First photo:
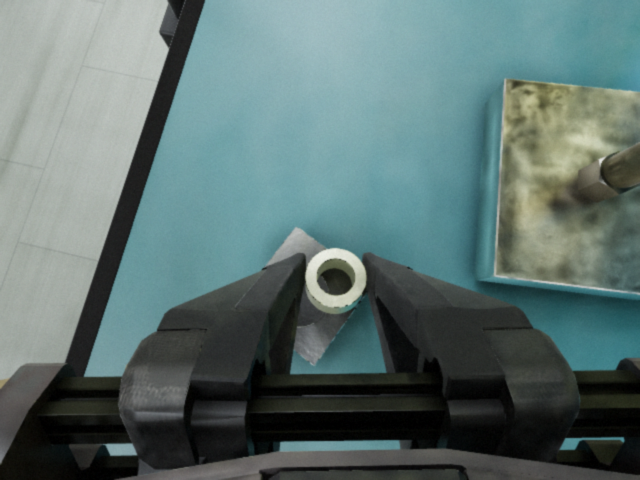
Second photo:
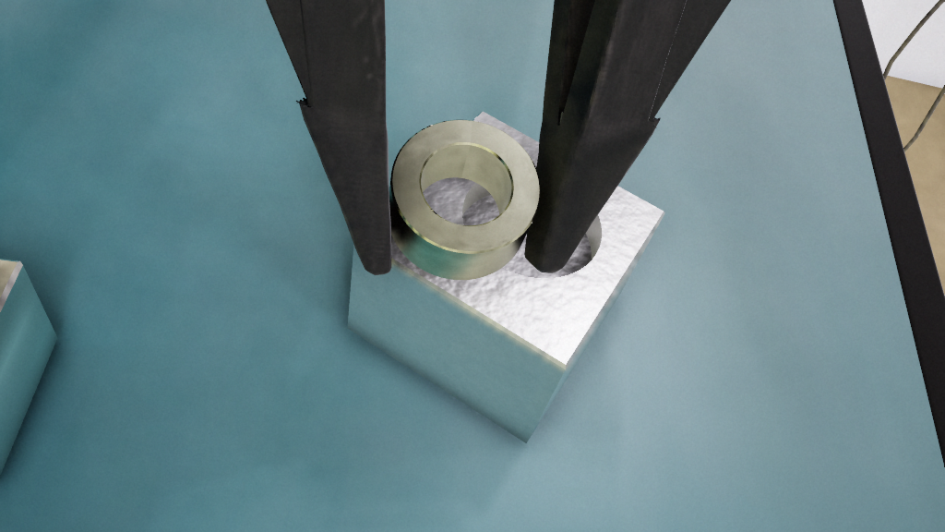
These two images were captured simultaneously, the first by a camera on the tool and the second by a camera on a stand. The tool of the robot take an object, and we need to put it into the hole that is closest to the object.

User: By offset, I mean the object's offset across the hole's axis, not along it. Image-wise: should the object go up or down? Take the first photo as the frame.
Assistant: Down
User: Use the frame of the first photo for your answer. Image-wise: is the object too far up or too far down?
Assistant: Too far up
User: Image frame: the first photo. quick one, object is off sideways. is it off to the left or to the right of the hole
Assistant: to the right
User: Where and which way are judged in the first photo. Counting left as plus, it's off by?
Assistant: -16 mm
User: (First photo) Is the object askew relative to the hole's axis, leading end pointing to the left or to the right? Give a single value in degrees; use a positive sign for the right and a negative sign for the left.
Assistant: -2
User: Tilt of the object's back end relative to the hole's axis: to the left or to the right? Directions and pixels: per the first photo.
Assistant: Right
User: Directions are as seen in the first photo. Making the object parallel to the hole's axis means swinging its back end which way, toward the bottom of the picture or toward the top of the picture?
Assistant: Down
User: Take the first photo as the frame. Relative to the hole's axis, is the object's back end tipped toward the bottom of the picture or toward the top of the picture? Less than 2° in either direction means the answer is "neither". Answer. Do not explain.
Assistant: Up
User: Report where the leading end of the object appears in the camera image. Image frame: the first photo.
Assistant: (334, 285)
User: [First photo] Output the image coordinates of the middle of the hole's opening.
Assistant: (298, 296)
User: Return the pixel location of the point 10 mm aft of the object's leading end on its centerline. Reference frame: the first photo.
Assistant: (335, 278)
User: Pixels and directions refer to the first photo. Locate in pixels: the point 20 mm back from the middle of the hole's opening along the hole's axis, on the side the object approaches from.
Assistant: (294, 295)
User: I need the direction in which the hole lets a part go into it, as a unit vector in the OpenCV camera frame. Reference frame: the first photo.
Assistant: [0.02, 0.17, 0.99]
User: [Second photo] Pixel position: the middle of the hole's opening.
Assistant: (532, 220)
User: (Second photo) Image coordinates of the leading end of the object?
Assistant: (457, 215)
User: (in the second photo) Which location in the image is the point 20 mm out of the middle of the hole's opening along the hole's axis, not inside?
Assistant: (559, 145)
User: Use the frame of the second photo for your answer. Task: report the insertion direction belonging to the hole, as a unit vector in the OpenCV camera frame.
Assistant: [-0.17, 0.59, 0.79]
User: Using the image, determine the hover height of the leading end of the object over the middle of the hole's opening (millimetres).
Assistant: 6
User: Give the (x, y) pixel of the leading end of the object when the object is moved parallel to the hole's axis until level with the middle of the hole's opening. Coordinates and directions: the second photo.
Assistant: (452, 235)
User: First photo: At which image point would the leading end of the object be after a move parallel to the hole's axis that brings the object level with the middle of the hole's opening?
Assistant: (334, 285)
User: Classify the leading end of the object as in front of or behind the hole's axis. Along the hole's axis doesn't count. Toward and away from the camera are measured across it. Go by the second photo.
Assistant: In front
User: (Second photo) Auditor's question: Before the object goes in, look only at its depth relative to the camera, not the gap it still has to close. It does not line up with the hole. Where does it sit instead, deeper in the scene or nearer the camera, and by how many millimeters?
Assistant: Nearer the camera, 9 mm
